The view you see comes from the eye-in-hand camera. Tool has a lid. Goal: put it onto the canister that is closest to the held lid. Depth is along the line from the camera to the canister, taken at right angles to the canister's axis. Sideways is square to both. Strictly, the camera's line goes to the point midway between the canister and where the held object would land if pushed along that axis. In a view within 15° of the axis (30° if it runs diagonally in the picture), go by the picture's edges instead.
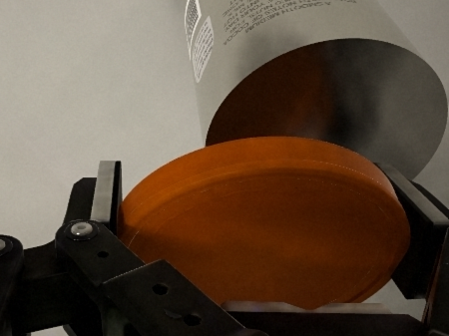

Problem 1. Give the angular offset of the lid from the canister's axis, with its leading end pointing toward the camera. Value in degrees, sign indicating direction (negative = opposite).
+5
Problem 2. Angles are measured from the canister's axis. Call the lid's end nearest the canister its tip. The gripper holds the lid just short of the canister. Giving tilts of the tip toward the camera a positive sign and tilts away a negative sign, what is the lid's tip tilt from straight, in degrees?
+5°
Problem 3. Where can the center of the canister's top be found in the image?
(321, 144)
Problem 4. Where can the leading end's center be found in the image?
(249, 237)
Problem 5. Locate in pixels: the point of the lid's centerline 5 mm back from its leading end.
(252, 253)
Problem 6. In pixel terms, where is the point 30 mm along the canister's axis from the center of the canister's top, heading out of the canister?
(351, 214)
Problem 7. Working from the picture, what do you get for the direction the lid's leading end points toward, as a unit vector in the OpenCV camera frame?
[0.00, -0.72, 0.70]
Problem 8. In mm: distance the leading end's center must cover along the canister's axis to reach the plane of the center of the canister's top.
31.8 mm
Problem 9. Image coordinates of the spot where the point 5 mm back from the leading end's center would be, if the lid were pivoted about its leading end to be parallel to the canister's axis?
(252, 252)
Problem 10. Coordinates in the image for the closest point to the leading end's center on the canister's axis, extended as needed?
(353, 219)
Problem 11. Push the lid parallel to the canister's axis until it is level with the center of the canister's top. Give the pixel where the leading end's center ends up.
(233, 162)
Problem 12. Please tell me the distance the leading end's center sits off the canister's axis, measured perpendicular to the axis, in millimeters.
27.4 mm
